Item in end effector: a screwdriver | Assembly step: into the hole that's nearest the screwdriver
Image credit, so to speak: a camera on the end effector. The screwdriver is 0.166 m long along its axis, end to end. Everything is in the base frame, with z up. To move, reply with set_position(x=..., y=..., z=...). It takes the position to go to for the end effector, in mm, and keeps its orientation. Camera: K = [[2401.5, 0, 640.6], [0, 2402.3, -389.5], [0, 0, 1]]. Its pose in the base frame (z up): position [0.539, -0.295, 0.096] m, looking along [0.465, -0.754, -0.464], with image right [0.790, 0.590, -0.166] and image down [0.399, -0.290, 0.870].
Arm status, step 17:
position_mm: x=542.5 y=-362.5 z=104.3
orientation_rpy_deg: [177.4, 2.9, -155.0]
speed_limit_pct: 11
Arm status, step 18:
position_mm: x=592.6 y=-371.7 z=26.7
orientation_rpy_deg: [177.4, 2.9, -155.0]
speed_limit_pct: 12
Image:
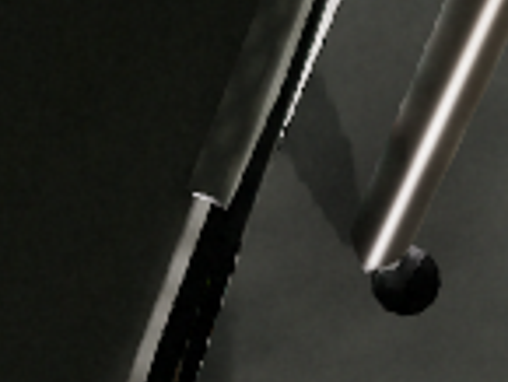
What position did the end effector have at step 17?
x=542.5 y=-362.5 z=104.3
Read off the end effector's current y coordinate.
-371.7 mm
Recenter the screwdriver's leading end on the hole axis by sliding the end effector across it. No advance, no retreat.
set_position(x=596.0, y=-370.1, z=27.3)
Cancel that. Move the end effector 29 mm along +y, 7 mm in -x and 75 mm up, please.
set_position(x=585.6, y=-342.7, z=101.7)
